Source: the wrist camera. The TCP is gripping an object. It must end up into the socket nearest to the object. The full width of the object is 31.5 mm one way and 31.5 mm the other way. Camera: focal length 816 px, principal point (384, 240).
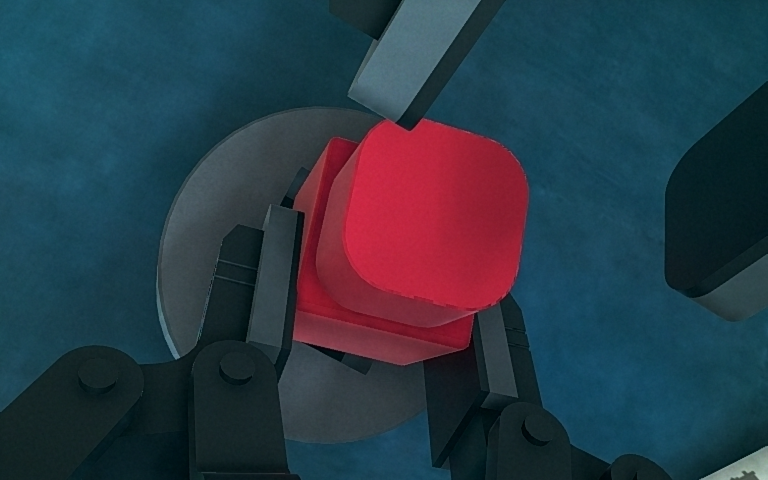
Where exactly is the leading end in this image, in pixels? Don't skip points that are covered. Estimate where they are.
(350, 279)
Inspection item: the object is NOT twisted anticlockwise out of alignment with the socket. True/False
False
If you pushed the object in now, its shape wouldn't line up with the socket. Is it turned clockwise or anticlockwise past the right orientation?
It's turned anticlockwise past it.
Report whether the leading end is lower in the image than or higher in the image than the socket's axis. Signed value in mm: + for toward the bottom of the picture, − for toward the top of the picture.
2.4
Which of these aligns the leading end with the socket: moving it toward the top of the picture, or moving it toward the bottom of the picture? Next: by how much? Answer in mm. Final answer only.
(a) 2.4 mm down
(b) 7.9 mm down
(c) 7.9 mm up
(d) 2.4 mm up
d
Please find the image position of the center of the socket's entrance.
(333, 270)
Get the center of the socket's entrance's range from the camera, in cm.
18.2 cm
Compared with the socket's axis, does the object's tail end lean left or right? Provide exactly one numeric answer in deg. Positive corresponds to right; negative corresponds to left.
0
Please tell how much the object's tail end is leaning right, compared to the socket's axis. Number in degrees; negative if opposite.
0
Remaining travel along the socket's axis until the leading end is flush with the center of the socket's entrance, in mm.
Can't tell exactly when looking along the axis: roughly 3 to 22 mm. A look from the side would help.
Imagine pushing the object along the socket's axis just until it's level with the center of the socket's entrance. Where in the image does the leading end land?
(344, 281)
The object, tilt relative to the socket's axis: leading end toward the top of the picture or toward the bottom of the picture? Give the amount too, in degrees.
down, 5 degrees
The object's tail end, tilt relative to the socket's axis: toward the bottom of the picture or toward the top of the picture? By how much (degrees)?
up, 5 degrees
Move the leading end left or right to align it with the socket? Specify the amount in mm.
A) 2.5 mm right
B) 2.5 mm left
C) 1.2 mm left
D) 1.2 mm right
B
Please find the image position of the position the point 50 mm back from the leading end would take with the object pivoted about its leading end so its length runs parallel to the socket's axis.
(424, 252)
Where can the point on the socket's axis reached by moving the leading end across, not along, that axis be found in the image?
(339, 267)
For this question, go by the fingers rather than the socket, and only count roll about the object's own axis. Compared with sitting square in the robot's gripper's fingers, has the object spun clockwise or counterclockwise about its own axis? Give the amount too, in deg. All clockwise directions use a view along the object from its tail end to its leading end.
clockwise, 1 degree
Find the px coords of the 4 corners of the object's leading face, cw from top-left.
(296, 192), (431, 229), (406, 366), (263, 333)
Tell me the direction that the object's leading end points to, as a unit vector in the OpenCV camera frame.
[-0.27, 0.22, 0.94]
